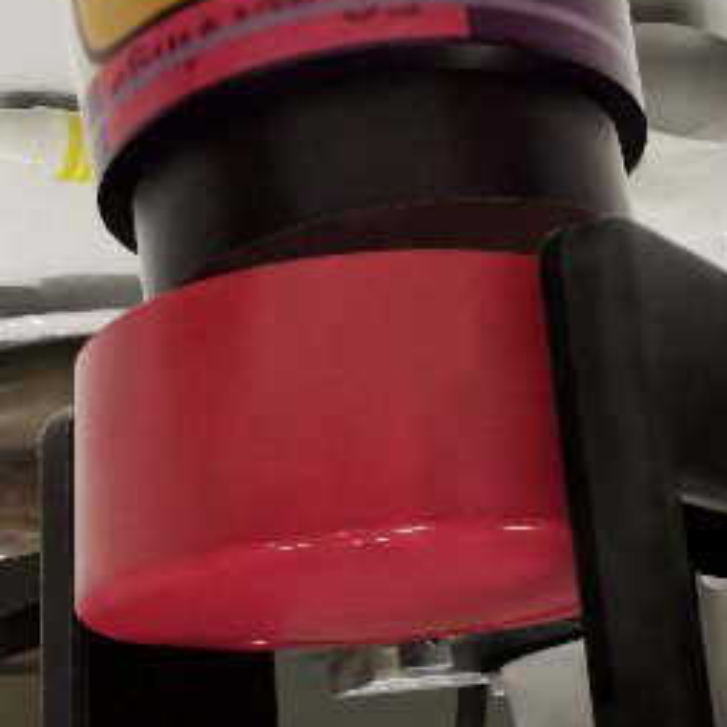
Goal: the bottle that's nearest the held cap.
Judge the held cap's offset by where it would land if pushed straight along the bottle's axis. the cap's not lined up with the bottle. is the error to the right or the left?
to the left
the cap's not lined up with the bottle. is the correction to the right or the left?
to the right
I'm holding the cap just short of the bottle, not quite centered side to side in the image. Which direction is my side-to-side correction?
Rightward.
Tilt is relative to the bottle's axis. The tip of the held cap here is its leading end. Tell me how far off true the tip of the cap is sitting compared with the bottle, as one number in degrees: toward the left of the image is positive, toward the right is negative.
-5°
